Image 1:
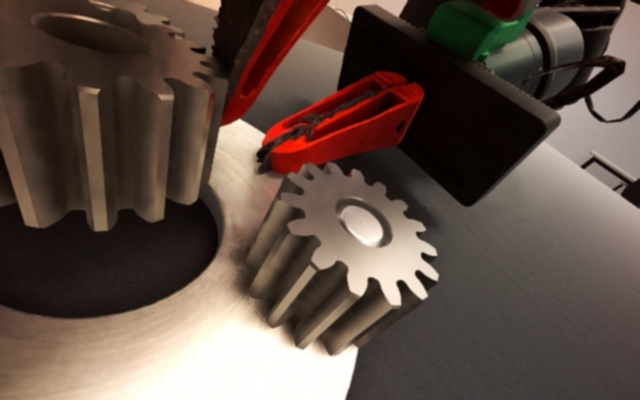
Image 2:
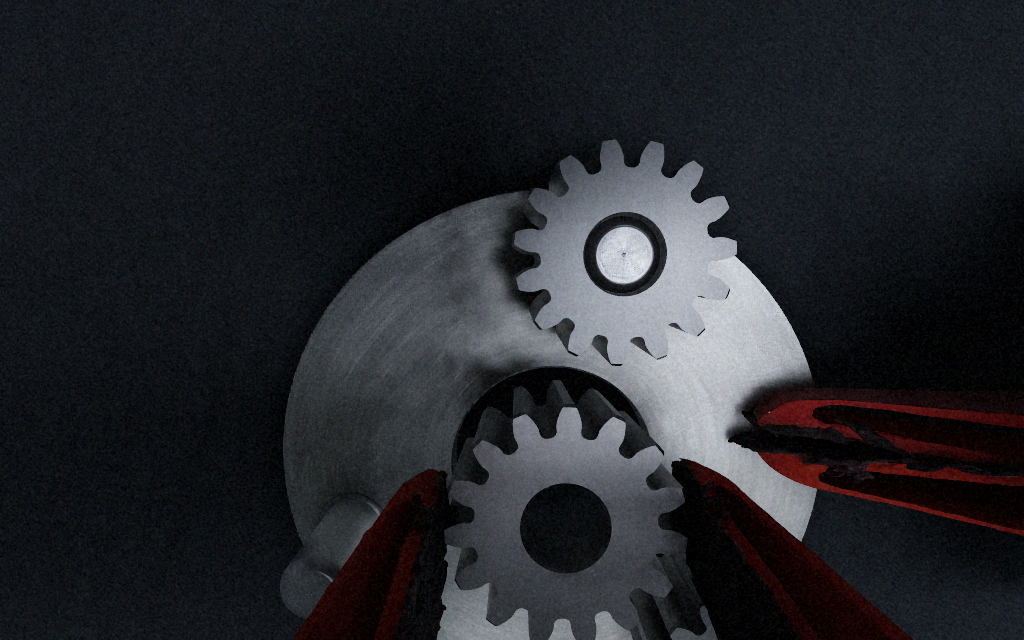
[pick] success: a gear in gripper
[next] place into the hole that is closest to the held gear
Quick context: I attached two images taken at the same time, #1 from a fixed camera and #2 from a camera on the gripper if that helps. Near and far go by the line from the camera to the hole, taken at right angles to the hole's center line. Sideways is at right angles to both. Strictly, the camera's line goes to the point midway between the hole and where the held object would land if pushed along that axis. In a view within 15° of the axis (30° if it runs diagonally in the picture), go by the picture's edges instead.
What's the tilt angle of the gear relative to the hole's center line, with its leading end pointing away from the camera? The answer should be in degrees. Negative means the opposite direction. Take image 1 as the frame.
-5
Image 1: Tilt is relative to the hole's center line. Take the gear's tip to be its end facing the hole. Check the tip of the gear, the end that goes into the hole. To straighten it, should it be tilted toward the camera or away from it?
Away from it
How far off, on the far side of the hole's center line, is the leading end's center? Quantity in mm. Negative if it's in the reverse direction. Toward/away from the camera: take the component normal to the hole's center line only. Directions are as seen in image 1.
3.7
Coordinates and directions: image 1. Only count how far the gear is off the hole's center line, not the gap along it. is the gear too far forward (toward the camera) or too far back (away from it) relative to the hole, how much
too far back, 3.7 mm
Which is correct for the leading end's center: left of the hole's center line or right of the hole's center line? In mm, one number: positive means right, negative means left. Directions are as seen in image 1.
-1.6
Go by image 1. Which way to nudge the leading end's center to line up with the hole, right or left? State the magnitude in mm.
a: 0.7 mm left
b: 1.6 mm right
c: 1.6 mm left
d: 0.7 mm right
b
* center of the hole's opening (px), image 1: (116, 213)
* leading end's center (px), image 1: (106, 160)
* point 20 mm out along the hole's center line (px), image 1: (115, 147)
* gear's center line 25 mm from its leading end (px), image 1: (97, 37)
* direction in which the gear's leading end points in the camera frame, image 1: [-0.37, 0.74, 0.56]
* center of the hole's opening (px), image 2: (552, 464)
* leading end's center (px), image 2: (553, 473)
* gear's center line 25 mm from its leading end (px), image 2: (565, 526)
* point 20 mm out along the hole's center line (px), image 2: (560, 505)
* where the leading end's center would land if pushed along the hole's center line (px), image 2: (549, 449)
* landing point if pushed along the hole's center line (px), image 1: (107, 201)
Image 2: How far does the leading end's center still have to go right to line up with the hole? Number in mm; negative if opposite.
0.1
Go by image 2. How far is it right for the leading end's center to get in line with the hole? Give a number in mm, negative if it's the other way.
0.1
